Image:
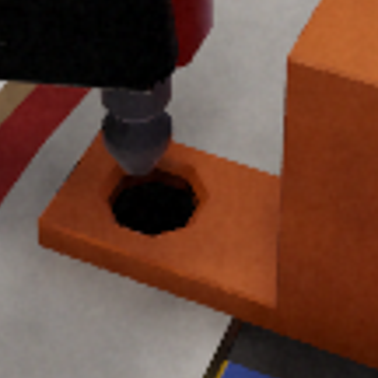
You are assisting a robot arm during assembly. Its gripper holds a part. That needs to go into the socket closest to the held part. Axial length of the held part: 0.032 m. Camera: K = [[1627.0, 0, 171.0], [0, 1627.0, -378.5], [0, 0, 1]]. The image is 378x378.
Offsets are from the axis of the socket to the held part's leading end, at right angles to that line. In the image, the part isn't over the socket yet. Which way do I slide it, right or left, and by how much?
Right, 1.3 mm
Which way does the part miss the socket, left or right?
left
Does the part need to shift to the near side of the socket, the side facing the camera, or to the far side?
far
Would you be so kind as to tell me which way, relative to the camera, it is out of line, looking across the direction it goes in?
Toward the camera
